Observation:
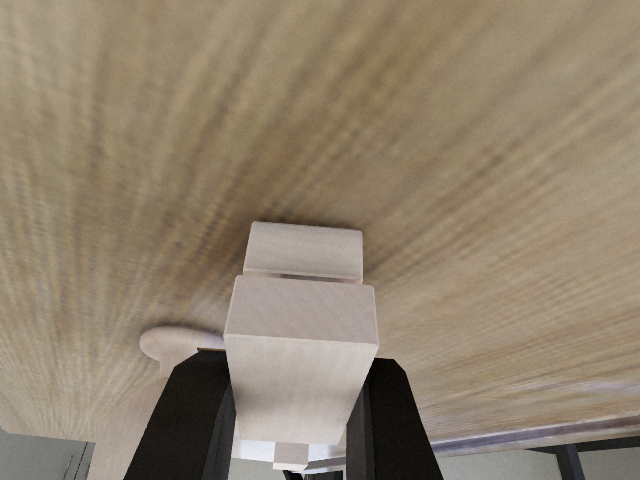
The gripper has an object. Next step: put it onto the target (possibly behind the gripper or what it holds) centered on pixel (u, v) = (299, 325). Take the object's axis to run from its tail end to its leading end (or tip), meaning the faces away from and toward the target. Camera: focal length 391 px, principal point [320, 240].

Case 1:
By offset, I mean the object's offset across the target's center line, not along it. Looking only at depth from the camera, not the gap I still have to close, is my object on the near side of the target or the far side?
It's on the near side.
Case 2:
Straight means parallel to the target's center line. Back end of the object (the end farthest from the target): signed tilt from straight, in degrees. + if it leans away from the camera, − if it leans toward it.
-9°
